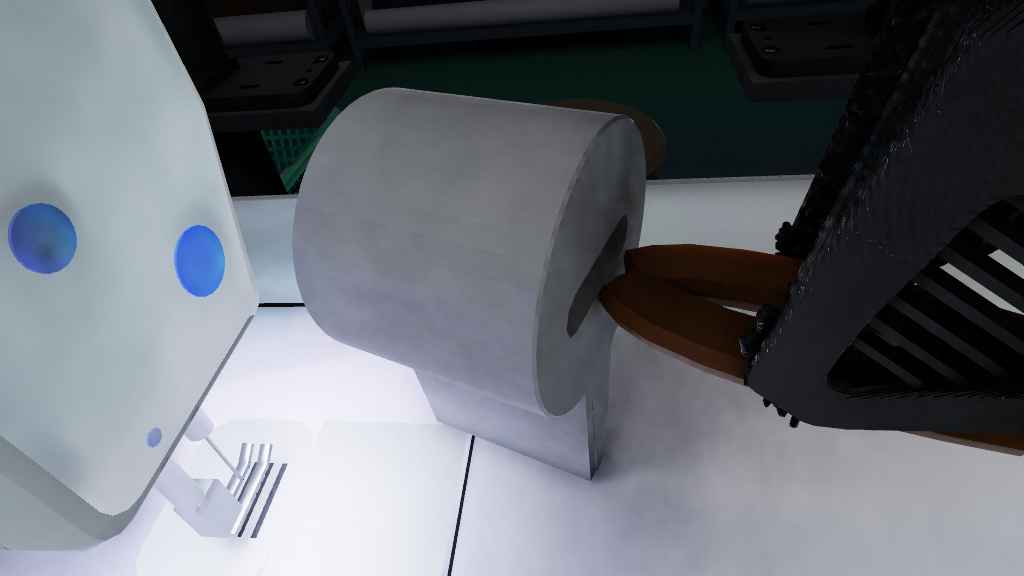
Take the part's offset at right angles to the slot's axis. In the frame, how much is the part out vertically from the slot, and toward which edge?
0.7 mm, toward the bottom edge
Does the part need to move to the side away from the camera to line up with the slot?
No
